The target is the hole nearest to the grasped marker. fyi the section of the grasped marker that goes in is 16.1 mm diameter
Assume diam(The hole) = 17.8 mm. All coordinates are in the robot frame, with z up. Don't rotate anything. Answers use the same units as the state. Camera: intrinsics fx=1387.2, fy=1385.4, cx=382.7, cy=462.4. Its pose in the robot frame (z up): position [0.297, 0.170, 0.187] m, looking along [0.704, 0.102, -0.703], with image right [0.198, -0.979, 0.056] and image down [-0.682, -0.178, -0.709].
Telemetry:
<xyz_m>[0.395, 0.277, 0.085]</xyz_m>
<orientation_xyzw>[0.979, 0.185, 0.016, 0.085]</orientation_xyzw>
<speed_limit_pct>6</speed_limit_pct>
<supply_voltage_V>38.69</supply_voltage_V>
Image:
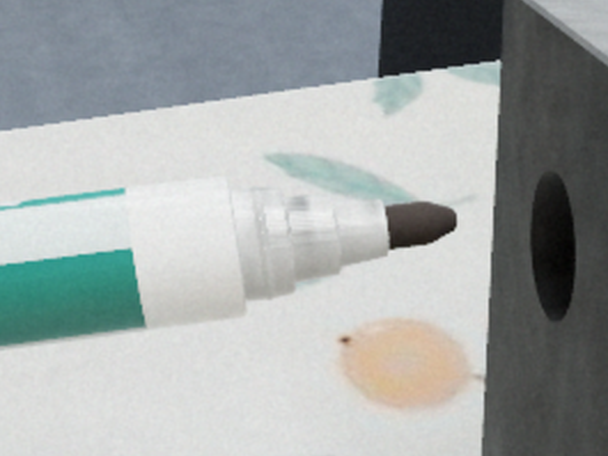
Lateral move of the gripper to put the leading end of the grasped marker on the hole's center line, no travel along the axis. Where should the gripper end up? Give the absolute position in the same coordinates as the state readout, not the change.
[0.392, 0.276, 0.082]
